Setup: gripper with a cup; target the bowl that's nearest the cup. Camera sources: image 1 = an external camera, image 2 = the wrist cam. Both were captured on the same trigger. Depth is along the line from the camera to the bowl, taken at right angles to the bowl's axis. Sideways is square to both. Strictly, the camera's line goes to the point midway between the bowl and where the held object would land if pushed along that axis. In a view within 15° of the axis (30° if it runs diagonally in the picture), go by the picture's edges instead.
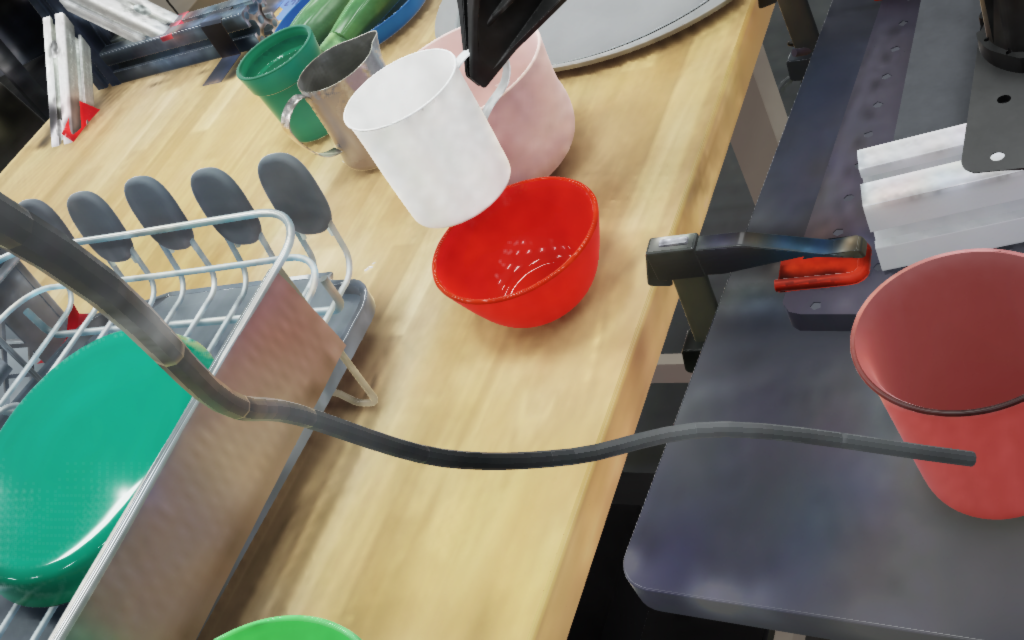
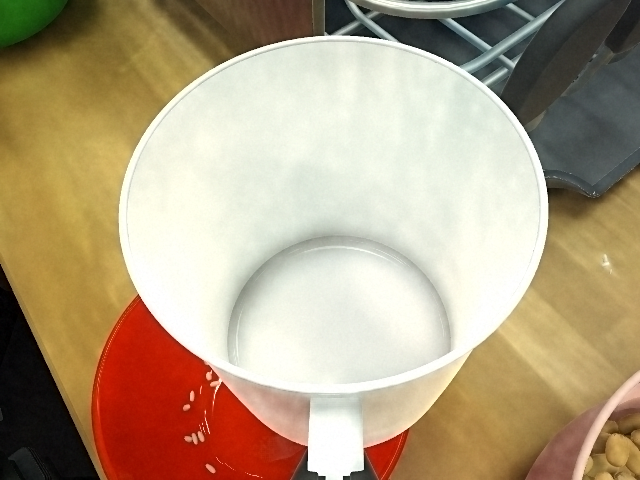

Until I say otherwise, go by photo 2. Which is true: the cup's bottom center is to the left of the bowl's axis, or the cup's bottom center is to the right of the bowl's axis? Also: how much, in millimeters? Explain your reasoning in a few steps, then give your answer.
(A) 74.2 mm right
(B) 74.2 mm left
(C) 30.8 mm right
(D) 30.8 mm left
Bottom at (338, 334), bowl at (252, 378)
Gap along the axis ≈ 27.4 mm
Pushed straight in, it lands at (340, 360)
Its miss has a component of 89.3 px to the right
Scale that way ≈ 2.9 px/mm
Offset = 89.3 / 2.9 = 30.8 mm
Answer: C

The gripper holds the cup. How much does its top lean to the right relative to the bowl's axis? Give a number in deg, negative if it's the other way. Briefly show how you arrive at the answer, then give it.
Bottom at (338, 334)
50 mm back along its center line: (333, 259)
If it were straight, that would be at (329, 260)
The difference has a component of 4.0 px to the right
At about 4.45 px/mm, that's 4.0 / 4.45 = 0.9 mm
Its top leans asin(0.9 / 50) = 1° that way, so its bottom points to the left
Answer: +1
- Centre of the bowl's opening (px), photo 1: (513, 236)
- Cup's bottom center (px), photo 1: (463, 193)
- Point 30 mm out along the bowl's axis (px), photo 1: (492, 200)
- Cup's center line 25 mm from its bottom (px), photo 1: (444, 162)
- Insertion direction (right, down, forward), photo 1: [0.42, 0.67, 0.62]
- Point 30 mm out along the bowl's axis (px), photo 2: (234, 351)
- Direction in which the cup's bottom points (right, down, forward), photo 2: [0.05, 0.49, 0.87]
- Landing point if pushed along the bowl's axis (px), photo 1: (482, 225)
